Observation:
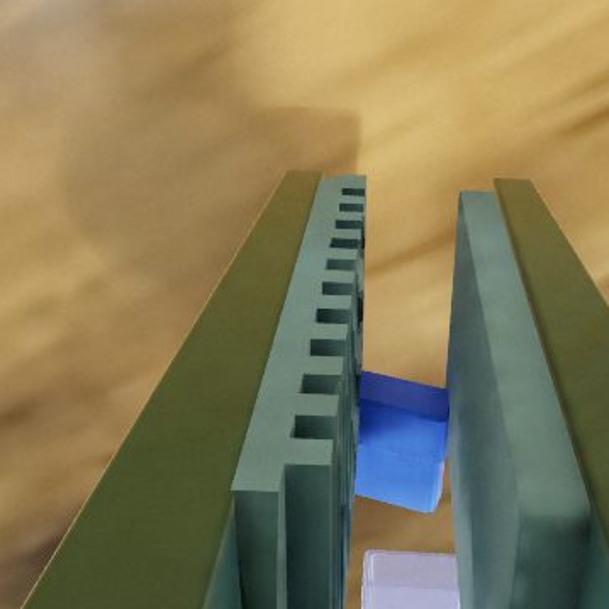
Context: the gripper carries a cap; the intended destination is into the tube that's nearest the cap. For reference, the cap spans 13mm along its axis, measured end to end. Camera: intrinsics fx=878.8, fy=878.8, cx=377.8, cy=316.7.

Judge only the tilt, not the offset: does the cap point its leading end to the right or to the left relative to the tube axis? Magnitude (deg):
1° right
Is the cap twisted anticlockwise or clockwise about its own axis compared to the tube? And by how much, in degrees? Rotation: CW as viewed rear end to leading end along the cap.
17° clockwise
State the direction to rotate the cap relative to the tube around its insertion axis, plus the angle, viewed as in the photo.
counterclockwise, 17°
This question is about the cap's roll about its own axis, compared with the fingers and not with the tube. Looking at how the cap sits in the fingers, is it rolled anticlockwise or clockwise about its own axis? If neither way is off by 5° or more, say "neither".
Clockwise
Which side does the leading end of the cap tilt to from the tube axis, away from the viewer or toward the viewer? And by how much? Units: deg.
0°
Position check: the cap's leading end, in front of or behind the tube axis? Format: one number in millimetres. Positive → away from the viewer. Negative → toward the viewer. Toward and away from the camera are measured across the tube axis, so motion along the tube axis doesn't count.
4.6
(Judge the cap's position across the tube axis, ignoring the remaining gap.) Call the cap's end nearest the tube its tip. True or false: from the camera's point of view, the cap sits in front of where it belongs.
False
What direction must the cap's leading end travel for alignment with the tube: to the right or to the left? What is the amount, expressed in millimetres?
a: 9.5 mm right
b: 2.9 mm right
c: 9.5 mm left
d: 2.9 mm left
b
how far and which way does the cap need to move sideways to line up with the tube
2.9 mm right
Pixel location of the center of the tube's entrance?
(416, 569)
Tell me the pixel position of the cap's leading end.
(393, 492)
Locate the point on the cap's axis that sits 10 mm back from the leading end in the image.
(397, 414)
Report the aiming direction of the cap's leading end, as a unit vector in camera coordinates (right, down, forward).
[-0.03, 0.84, 0.54]
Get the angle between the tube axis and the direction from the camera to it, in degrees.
41
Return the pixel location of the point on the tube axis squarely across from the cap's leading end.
(420, 529)
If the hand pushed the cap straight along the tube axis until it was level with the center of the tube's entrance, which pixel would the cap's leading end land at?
(391, 533)
